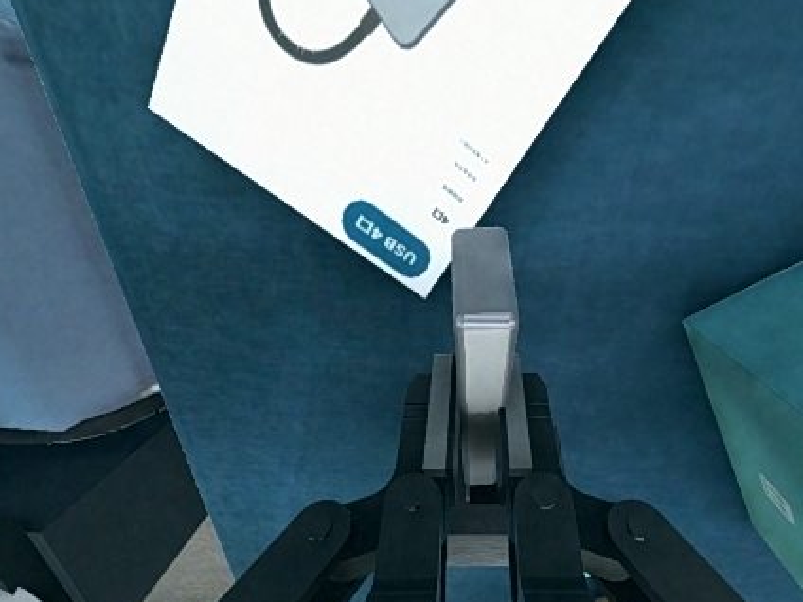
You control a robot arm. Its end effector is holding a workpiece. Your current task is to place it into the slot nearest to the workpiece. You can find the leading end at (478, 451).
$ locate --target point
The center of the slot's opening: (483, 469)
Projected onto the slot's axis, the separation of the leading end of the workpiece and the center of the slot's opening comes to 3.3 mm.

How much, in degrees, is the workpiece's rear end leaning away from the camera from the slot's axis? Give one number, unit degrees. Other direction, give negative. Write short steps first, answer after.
Leading end at (478, 451)
50 mm back along its center line: (480, 386)
If it were straight, that would be at (477, 362)
The difference has a component of 22.1 px closer to the camera
At about 2.4 px/mm, that's 22.1 / 2.4 = 9.2 mm
Its rear end leans asin(9.2 / 50) = 11° that way, so its leading end points farther from the camera
=> -11

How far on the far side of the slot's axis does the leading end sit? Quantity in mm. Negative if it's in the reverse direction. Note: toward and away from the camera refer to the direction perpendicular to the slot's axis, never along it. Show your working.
Leading end at (478, 451), slot at (483, 469)
Gap along the axis ≈ 3.3 mm
Pushed straight in, it lands at (478, 456)
Its miss has a component of 13.6 px farther from the camera
Scale that way ≈ 2.17 px/mm
Offset = 13.6 / 2.17 = 6.3 mm
=> 6.3

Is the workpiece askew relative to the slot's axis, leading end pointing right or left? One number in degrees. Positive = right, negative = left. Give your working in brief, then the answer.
Leading end at (478, 451)
50 mm back along its center line: (480, 386)
If it were straight, that would be at (477, 362)
The difference has a component of 2.7 px right
At about 3.35 px/mm, that's 2.7 / 3.35 = 0.8 mm
Its rear end leans asin(0.8 / 50) = 1° that way, so its leading end points left
=> -1

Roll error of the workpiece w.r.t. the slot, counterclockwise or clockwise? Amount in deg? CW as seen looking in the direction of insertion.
2 degrees counterclockwise

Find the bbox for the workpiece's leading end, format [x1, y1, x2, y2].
[462, 420, 496, 486]

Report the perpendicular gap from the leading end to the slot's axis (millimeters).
6.5
